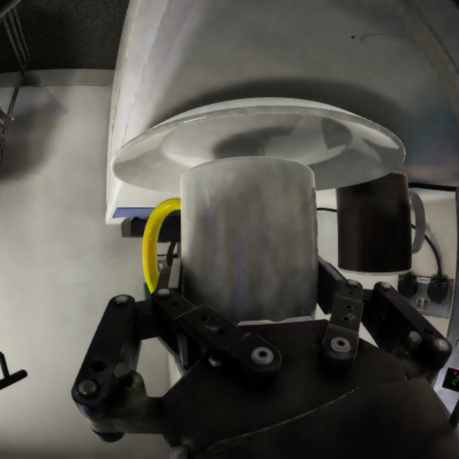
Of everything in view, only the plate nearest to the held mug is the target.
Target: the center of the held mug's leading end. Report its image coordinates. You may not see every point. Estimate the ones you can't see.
[247, 176]

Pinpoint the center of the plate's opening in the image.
[258, 175]

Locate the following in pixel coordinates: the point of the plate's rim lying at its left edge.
[132, 184]

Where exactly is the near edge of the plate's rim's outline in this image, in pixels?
[260, 114]

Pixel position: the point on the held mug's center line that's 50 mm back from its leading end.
[249, 258]

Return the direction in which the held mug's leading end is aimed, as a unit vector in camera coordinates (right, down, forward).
[-0.02, -1.00, 0.02]

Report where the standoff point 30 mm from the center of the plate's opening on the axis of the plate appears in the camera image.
[261, 219]

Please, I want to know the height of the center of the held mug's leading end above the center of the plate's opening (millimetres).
4 mm

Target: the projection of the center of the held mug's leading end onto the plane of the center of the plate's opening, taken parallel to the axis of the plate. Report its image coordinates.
[246, 170]

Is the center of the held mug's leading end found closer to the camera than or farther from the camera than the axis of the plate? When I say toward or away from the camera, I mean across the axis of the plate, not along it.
Closer

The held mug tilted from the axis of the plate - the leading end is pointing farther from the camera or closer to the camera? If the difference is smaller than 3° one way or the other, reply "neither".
neither

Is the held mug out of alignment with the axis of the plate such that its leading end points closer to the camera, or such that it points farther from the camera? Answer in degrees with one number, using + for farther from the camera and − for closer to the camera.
2

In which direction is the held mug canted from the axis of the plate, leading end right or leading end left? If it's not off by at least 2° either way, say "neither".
neither
